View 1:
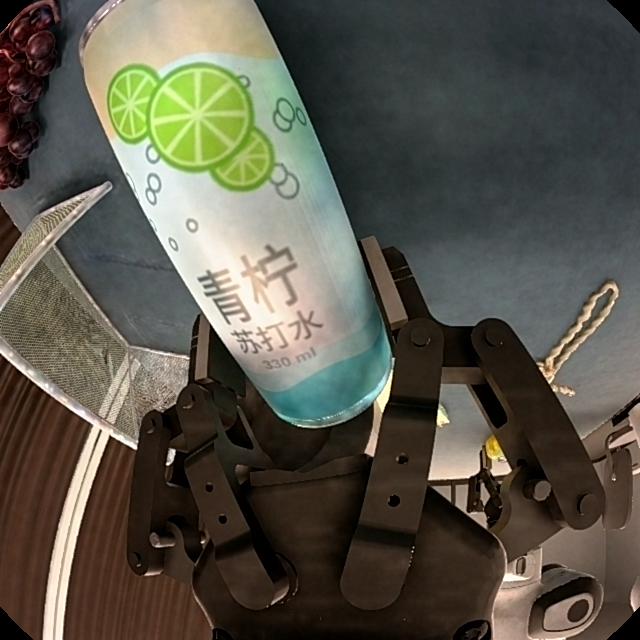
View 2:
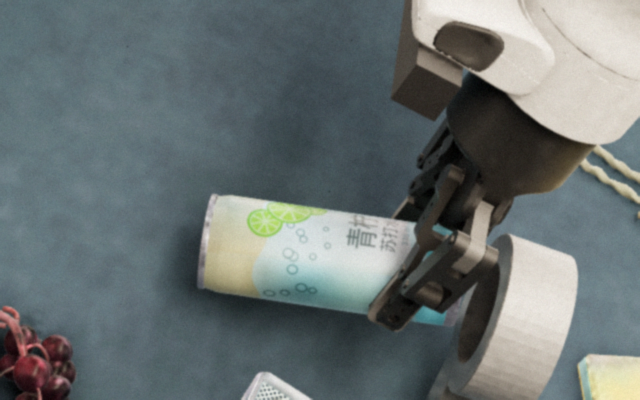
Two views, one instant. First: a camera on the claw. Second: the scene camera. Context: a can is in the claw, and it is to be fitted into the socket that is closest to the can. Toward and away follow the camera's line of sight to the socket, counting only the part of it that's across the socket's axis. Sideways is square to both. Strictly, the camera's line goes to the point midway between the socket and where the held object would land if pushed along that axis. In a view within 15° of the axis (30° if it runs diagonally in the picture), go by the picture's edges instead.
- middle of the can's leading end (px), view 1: (329, 374)
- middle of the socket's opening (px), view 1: (273, 414)
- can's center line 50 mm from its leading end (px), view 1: (278, 273)
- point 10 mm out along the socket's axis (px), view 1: (263, 405)
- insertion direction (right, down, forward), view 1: [0.33, 0.63, 0.70]
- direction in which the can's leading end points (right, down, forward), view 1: [0.36, 0.78, 0.52]
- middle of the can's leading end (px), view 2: (460, 278)
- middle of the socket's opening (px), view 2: (478, 312)
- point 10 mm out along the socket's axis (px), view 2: (461, 306)
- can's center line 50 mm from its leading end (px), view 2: (373, 265)
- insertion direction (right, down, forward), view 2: [0.94, 0.33, 0.12]
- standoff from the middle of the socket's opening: 9 mm
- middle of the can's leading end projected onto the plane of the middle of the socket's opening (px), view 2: (475, 284)
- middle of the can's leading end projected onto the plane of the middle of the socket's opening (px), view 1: (335, 384)
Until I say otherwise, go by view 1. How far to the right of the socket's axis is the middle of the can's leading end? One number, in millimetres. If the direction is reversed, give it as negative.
30
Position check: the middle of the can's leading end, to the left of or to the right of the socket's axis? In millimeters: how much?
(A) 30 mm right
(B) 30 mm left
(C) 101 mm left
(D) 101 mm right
A
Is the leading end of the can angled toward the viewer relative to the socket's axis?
yes
